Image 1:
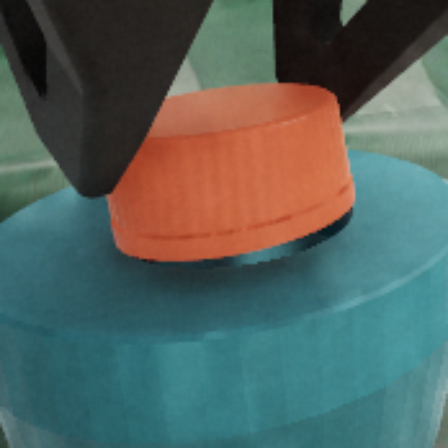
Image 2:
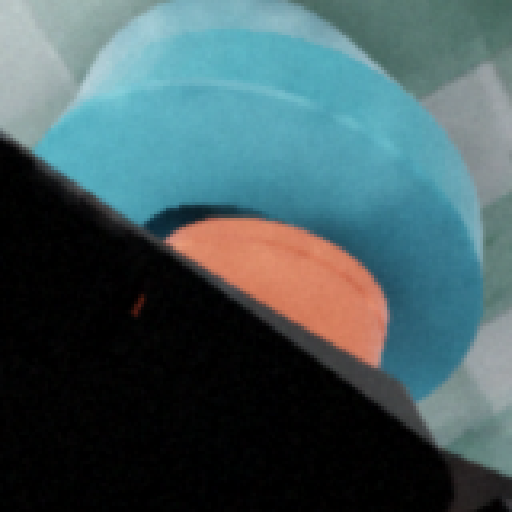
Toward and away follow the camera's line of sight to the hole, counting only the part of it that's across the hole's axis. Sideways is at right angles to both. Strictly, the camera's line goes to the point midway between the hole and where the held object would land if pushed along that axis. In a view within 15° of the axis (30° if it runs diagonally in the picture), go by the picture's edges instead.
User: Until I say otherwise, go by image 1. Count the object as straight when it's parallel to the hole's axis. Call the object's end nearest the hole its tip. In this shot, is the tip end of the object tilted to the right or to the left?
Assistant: It's tilted to the right.
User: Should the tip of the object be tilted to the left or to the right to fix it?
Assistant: The tip should be tilted to the left.
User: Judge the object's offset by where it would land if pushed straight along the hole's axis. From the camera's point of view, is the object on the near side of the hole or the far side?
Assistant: The near side.
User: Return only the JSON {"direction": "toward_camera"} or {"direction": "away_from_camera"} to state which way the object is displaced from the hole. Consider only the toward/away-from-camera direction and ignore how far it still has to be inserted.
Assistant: {"direction": "toward_camera"}
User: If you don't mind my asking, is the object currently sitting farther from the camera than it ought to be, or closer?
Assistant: closer
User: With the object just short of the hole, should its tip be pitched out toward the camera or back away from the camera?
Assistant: Back away from the camera
